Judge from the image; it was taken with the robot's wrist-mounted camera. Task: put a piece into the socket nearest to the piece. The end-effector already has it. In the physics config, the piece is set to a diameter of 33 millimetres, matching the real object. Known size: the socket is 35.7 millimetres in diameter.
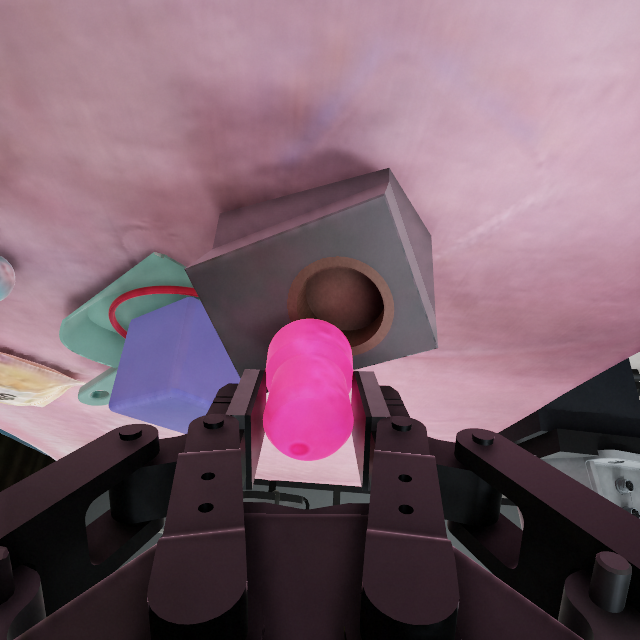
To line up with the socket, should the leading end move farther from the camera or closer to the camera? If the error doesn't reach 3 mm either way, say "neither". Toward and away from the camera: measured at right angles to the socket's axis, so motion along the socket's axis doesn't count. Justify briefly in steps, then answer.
Leading end at (310, 354), socket at (339, 308)
Gap along the axis ≈ 13.3 mm
Pushed straight in, it lands at (316, 339)
Its miss has a component of 37.5 px farther from the camera
Scale that way ≈ 2.17 px/mm
Offset = 37.5 / 2.17 = 17.3 mm
Final answer: closer

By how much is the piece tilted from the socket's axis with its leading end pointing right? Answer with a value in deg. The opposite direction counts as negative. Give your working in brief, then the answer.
Leading end at (310, 354)
30 mm back along its center line: (308, 397)
If it were straight, that would be at (291, 396)
The difference has a component of 16.1 px right
At about 2.95 px/mm, that's 16.1 / 2.95 = 5.5 mm
Its tail end leans asin(5.5 / 30) = 11° that way, so its leading end points left
Final answer: -11
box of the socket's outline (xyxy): [296, 266, 384, 348]
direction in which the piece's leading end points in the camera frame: [-0.01, -0.42, 0.91]
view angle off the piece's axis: 29 degrees
